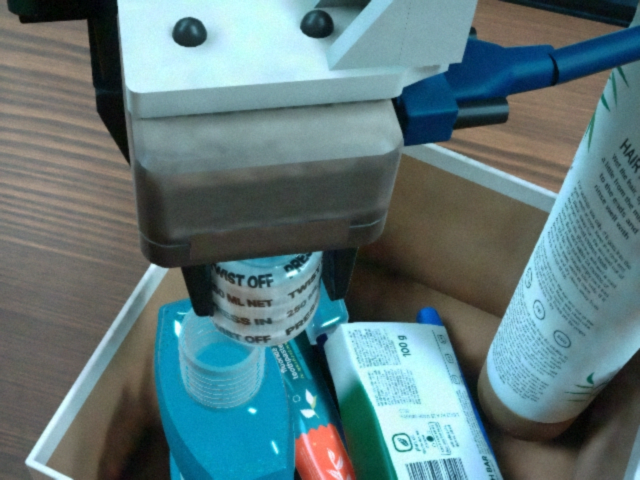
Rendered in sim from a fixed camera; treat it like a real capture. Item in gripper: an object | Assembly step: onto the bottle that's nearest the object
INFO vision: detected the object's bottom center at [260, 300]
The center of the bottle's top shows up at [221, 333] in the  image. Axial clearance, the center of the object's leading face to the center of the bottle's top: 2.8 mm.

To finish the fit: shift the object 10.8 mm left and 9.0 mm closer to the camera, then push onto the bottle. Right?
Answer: Yes. It's already straight, so go ahead.
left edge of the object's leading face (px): [204, 299]
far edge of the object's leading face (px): [261, 252]
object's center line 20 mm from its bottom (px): [262, 263]
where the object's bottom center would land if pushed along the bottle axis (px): [260, 305]
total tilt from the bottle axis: 0 degrees
